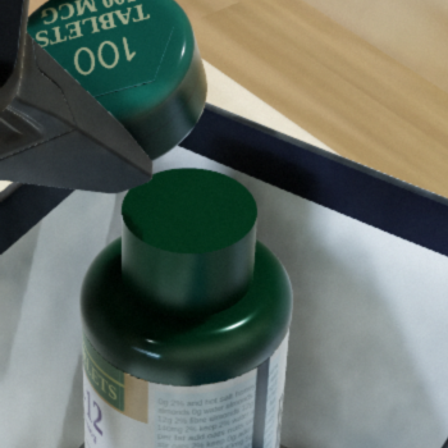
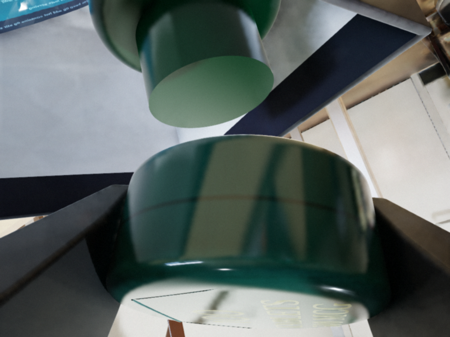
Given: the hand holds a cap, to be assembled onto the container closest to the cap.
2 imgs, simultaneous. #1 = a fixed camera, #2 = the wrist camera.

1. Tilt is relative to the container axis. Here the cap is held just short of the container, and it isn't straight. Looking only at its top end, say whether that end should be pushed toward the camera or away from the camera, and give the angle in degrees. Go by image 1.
Away from the camera, 16°
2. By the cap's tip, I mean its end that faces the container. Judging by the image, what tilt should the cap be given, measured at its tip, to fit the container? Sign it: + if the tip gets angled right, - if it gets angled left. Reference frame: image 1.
-13°
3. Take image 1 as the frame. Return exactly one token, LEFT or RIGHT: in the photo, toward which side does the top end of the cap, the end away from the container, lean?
LEFT
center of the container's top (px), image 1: x=189, y=209
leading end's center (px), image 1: x=118, y=99
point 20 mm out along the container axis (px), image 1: x=191, y=139
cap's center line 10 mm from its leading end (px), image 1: x=106, y=71
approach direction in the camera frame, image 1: [-0.11, 0.79, 0.61]
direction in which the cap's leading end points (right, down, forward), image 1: [0.09, 0.57, 0.82]
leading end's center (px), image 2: x=246, y=201
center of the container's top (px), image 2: x=212, y=97
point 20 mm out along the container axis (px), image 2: x=232, y=173
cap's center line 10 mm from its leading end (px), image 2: x=245, y=258
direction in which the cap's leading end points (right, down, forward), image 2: [0.05, -0.85, 0.52]
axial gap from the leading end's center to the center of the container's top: 30.5 mm
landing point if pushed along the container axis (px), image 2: x=207, y=56
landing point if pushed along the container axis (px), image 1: x=118, y=208
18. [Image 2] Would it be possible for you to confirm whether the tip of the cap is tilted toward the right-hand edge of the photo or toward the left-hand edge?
It is tilted toward the right-hand edge.
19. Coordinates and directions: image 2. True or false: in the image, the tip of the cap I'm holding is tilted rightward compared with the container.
True
